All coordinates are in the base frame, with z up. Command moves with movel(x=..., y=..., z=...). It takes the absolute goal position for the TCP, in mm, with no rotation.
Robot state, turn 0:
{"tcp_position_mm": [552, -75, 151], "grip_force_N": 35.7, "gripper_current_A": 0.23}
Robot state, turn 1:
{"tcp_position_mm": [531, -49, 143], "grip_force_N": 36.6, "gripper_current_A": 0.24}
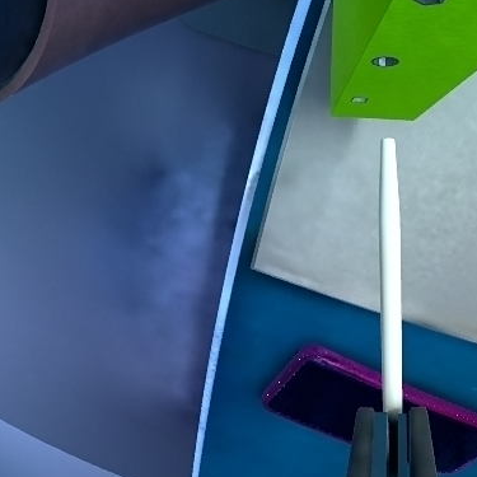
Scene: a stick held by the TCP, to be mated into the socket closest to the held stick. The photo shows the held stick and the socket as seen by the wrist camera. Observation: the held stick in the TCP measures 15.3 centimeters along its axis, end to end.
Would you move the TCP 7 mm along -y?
movel(x=531, y=-56, z=143)

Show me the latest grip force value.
36.6 N

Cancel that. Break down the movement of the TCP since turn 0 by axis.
[-21, 26, -8]
